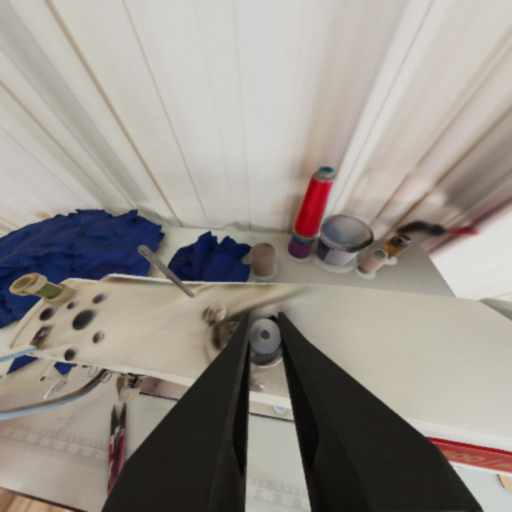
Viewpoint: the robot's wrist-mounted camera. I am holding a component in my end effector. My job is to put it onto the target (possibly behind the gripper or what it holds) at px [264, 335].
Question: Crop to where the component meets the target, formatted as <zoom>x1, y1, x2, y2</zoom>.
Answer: <zoom>210, 300, 310, 400</zoom>
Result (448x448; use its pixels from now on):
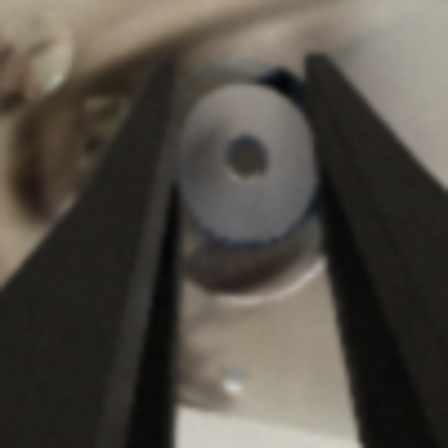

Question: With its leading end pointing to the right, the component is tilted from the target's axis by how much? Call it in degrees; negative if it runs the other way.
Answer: 1

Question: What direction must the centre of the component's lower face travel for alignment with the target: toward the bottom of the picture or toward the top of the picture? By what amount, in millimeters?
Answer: Up, 1.6 mm

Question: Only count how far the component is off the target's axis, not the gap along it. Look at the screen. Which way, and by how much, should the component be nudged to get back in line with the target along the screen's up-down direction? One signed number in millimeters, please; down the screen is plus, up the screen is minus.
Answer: -1.6 mm

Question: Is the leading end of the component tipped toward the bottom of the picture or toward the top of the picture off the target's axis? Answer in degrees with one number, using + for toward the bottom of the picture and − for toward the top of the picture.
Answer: 3

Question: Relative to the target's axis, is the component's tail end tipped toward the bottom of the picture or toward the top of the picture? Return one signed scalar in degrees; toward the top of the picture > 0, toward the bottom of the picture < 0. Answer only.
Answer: 3
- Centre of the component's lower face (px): (245, 168)
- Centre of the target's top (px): (244, 158)
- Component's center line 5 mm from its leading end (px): (245, 162)
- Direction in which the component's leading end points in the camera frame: [0.04, 0.62, 0.79]
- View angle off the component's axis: 9°
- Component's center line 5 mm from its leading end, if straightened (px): (246, 164)
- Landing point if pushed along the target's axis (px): (245, 169)
